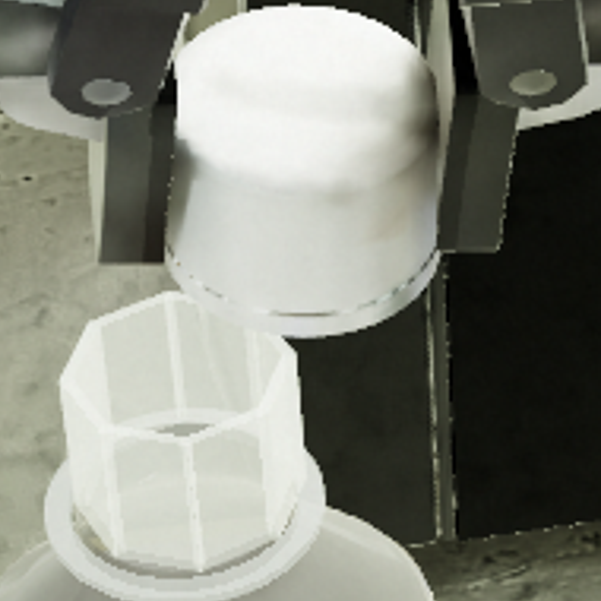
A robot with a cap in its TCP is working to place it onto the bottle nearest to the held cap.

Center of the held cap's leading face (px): (301, 242)
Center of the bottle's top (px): (178, 366)
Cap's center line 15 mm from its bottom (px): (300, 141)
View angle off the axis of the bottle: 49°
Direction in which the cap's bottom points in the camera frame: [-0.01, 0.72, 0.70]
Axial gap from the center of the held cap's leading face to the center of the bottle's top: 8.7 mm
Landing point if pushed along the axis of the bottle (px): (305, 301)
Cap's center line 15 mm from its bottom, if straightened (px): (293, 138)
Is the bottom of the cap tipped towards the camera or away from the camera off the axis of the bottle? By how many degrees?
3° away
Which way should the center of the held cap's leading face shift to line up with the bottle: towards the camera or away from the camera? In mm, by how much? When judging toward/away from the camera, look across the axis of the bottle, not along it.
9.4 mm towards
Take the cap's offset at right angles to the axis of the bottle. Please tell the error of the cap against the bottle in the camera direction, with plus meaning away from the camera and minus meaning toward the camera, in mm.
+9.4 mm
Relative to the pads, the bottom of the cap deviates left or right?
Right
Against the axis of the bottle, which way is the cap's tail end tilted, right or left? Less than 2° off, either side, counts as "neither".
Right
